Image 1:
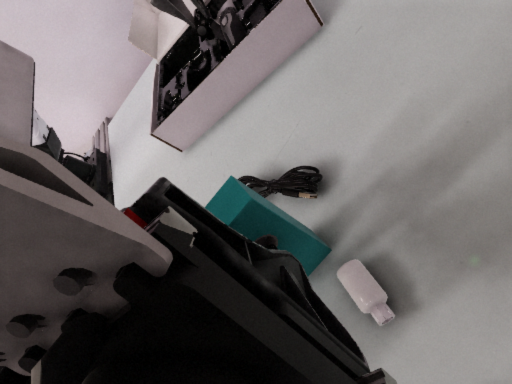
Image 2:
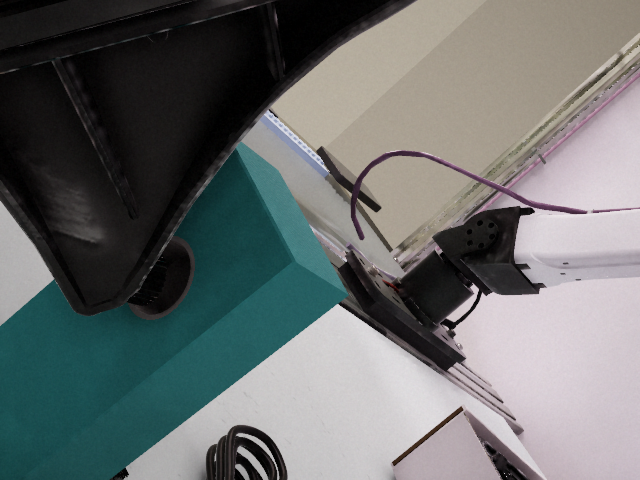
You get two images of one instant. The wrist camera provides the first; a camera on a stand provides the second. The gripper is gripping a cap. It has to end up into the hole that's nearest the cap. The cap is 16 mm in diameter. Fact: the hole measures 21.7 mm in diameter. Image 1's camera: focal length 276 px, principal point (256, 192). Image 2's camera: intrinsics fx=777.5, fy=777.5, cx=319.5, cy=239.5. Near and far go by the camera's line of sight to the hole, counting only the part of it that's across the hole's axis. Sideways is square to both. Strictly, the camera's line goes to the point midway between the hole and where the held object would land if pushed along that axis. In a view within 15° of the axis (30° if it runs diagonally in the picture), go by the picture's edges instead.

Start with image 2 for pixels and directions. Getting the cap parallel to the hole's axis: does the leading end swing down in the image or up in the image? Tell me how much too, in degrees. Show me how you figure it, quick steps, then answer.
Leading end at (149, 277)
10 mm back along its center line: (119, 270)
If it were straight, that would be at (124, 266)
The difference has a component of 5.8 px down in the image
At about 3.82 px/mm, that's 5.8 / 3.82 = 1.5 mm
Its tail end leans asin(1.5 / 10) = 9° that way, so its leading end points up in the image
Final answer: 9° down
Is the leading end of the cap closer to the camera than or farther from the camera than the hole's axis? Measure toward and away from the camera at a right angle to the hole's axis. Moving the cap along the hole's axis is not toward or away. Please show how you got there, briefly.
Image 2: leading end at (149, 277), hole at (159, 276)
Image 1: leading end at (265, 252), hole at (262, 249)
Let g be the gap along the axis, d the offset away from image 2's camera, and s the offset downward in image 2
s ≈ 1.4 mm
In image 2 it looks 2.2 mm out along the axis: 0.73 g + 0.68 d = 2.2
In image 1 it looks 0.2 mm across the axis (right is positive): -0.64 d + 0.77 s = 0.2
Solving: g = 1.7 mm, d = 1.4 mm
Final answer: Farther
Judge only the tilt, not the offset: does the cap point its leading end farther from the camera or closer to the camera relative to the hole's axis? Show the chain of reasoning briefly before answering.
If it were straight, the cap would be seen about 47° from end-on
It's seen about 55° from end-on
Its tail end leans 55 - 47 = 8° farther from the camera, so its leading end points closer to the camera
Final answer: Closer
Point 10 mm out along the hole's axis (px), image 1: (270, 260)
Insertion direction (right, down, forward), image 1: [-0.48, -0.50, 0.72]
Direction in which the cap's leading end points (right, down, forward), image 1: [-0.57, -0.59, 0.57]
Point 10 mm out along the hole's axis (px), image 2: (134, 264)
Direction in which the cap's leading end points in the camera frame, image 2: [0.66, 0.25, 0.71]
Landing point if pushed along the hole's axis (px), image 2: (154, 280)
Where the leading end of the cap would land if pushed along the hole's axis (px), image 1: (263, 250)
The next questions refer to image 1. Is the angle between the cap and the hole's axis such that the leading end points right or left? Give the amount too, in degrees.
2° left
